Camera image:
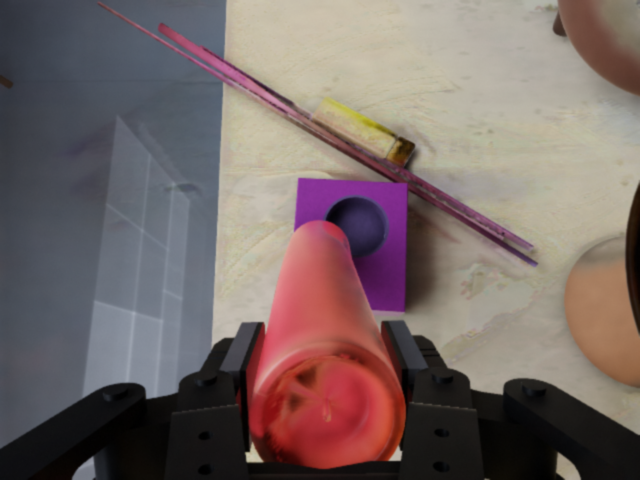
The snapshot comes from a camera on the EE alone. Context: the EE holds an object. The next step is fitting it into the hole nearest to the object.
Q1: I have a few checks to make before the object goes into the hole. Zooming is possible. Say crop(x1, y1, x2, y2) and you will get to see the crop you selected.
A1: crop(140, 50, 500, 410)
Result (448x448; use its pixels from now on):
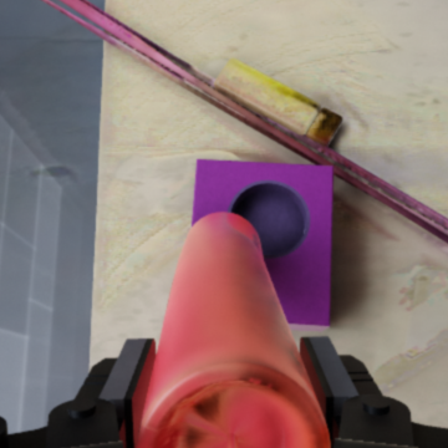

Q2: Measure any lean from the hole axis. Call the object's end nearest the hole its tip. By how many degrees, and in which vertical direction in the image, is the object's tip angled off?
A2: 24° up

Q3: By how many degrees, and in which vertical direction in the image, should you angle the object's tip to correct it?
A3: 24° down
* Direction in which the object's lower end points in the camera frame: [-0.02, -0.18, 0.98]
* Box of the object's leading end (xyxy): [185, 211, 260, 284]

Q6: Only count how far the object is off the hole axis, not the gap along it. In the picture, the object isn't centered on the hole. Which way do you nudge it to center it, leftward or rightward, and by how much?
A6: Rightward, 23 mm

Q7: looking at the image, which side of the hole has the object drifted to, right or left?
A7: left
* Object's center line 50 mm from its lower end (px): (224, 273)
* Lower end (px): (222, 248)

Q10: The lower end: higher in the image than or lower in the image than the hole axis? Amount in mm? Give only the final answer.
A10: Lower, 17 mm

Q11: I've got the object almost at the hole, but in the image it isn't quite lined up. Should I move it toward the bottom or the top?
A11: top

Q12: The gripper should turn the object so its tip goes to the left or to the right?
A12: So the tip goes to the right.

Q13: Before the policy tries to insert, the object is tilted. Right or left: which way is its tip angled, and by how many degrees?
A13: Left, 2 degrees
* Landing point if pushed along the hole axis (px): (223, 252)
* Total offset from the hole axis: 29 mm
